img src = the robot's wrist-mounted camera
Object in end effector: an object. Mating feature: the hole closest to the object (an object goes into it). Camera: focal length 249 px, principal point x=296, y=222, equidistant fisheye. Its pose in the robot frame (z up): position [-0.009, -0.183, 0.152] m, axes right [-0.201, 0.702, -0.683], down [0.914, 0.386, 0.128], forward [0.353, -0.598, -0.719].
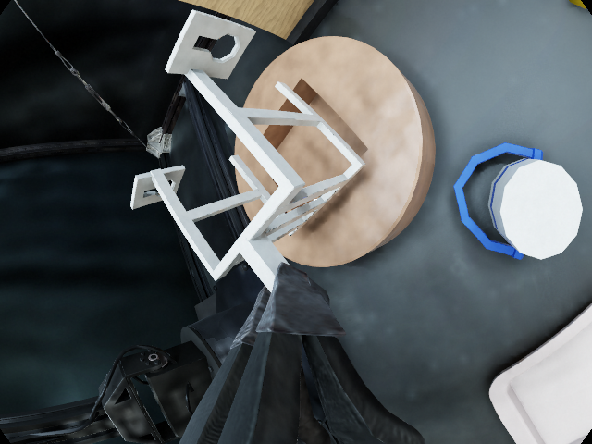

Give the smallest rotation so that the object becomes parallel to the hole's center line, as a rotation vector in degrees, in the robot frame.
[12, -6, 0]

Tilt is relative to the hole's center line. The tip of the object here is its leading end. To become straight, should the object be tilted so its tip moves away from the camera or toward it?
It should be tilted so its tip moves toward the camera.

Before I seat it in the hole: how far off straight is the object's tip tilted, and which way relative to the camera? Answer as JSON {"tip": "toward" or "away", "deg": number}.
{"tip": "away", "deg": 11}

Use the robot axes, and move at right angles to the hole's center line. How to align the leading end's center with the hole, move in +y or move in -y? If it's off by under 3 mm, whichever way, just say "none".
-y

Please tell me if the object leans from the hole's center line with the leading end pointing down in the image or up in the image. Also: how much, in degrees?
Up, 7°

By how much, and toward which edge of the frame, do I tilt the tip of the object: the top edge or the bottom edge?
7° toward the bottom edge

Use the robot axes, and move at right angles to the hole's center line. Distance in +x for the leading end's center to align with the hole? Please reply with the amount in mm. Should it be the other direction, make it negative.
-7.4

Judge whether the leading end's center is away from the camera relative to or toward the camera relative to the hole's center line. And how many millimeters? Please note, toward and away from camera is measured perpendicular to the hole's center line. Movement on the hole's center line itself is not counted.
Toward, 8.2 mm

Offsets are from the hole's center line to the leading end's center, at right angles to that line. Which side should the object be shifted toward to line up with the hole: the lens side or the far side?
the far side

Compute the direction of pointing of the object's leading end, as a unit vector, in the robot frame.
[-0.10, -0.21, -0.97]
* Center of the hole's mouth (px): x=300, y=147
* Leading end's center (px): x=290, y=159
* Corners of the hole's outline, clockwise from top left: x=301, y=77, x=368, y=149, x=298, y=222, x=254, y=148
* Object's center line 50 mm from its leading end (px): x=231, y=170
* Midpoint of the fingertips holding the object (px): x=280, y=273
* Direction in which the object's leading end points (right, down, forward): [0.54, -0.30, 0.79]
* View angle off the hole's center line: 43°
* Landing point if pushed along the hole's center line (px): x=307, y=160
